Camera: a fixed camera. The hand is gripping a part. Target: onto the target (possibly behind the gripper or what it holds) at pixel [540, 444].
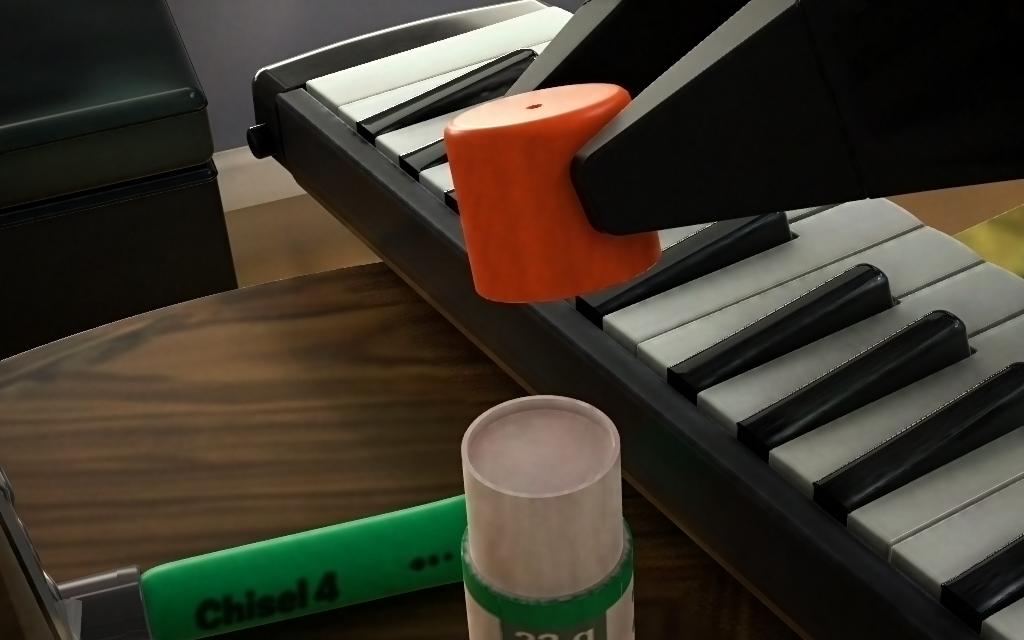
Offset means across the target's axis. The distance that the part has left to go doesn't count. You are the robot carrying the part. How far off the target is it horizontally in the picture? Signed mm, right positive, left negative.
+5.2 mm
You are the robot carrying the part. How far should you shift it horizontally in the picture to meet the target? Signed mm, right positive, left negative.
-5.2 mm
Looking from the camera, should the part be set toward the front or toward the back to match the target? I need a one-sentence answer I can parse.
It should be set toward the front.
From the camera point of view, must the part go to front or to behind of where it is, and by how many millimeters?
To front, 4.5 mm
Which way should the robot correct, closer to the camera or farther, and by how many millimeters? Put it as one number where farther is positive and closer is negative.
-4.5 mm
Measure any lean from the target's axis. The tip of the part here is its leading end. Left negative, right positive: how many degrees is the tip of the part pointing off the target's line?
8°
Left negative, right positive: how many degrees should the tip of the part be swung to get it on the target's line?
-8°
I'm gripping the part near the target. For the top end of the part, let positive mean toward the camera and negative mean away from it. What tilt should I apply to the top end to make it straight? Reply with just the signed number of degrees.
18
